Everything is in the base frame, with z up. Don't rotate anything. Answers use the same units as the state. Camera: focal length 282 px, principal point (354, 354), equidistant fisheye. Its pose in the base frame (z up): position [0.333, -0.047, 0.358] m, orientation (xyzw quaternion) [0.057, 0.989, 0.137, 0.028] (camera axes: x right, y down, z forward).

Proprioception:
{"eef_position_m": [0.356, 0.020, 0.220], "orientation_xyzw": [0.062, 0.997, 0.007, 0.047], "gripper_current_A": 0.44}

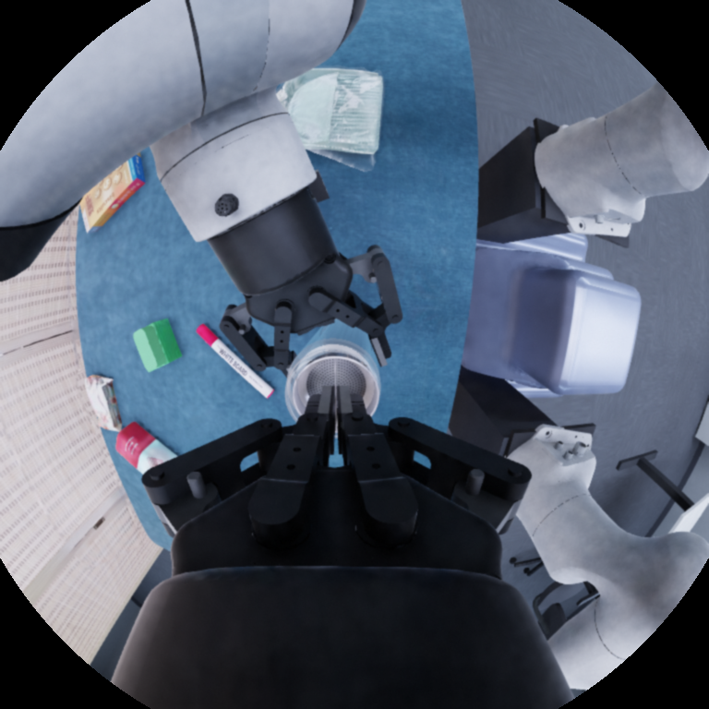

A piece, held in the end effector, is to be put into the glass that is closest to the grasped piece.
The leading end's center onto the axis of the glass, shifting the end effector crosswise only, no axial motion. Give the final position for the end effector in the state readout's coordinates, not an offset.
[0.363, 0.032, 0.220]
